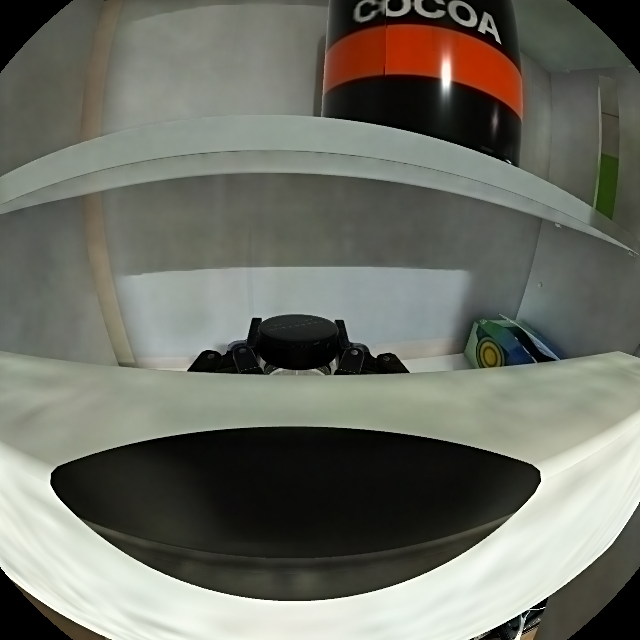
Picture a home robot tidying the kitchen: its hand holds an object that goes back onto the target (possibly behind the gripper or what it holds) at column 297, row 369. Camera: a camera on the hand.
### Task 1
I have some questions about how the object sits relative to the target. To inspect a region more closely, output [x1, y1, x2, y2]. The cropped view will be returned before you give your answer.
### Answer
[230, 300, 350, 420]
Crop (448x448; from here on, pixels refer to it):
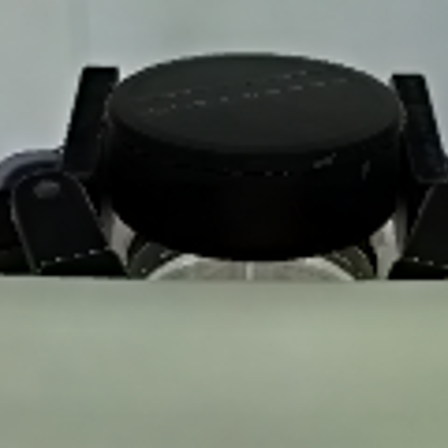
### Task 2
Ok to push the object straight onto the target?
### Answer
No. Swing the object's top 9° closer to the camera, pivoting on its bottom. Move the object 13.8 mm closer to the camera. Then push it straight on.
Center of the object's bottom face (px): [253, 192]
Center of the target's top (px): [251, 259]
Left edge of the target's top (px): [116, 256]
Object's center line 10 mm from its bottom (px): [254, 143]
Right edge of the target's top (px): [386, 260]
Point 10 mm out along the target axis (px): [252, 214]
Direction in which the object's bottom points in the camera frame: [-0.05, 0.95, 0.32]
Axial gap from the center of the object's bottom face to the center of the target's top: 5.2 mm
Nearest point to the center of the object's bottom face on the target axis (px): [251, 235]
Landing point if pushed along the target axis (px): [252, 215]
